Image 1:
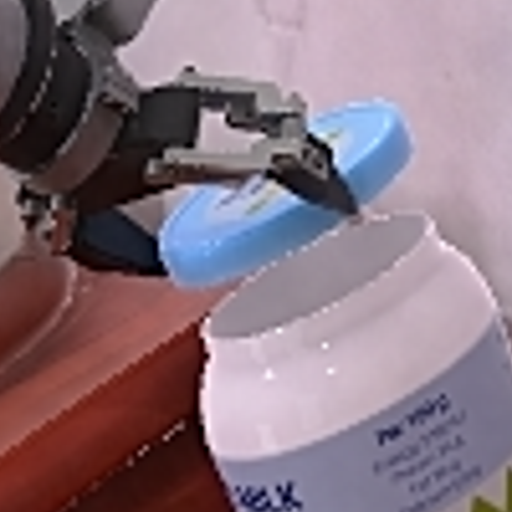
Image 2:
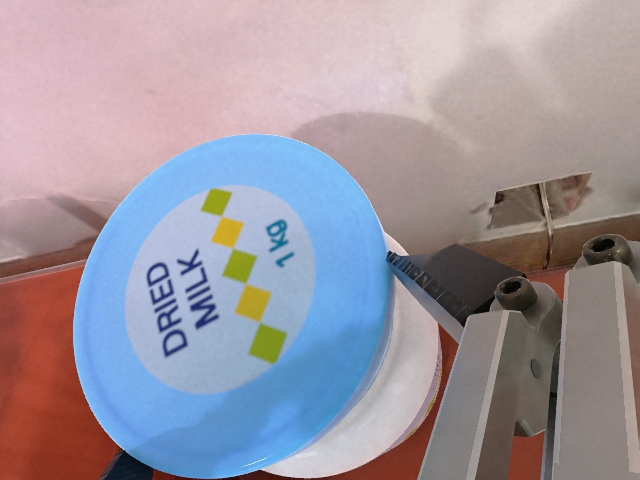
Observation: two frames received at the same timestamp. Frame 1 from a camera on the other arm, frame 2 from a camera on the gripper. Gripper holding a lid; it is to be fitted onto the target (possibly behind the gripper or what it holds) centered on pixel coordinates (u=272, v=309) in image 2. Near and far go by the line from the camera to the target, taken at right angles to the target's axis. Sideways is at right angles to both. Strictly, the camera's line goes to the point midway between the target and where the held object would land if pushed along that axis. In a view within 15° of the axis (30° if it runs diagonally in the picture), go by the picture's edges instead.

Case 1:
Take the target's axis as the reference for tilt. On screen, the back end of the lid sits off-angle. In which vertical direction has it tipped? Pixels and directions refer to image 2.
Down
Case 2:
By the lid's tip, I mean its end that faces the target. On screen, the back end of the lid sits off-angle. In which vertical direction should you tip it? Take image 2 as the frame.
Up
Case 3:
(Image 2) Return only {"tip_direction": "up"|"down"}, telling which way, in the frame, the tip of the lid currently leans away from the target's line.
{"tip_direction": "up"}
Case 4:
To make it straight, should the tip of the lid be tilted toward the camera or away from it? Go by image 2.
The tip should be tilted 3.4° toward the camera.
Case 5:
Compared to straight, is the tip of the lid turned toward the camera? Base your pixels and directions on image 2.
No
